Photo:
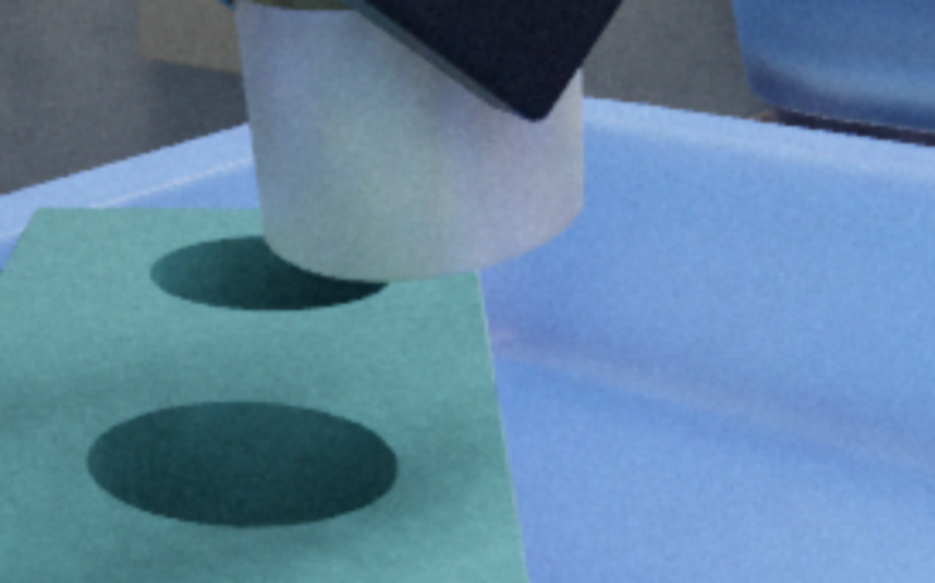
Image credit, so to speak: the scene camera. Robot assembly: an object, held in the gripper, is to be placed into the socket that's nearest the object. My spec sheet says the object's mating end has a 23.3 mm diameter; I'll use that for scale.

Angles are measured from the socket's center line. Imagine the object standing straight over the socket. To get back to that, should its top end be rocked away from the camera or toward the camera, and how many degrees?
Away from the camera, 8 degrees.
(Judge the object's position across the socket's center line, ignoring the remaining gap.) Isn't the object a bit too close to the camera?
No
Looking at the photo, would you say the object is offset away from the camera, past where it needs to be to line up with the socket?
Yes
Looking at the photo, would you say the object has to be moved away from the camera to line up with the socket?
No
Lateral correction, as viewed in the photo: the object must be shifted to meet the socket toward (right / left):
Left
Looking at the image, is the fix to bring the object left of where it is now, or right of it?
The fix is to bring it left.
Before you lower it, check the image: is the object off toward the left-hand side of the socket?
No
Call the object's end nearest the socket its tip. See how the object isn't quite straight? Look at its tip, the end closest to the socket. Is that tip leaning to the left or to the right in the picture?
Right
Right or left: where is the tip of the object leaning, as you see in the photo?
right
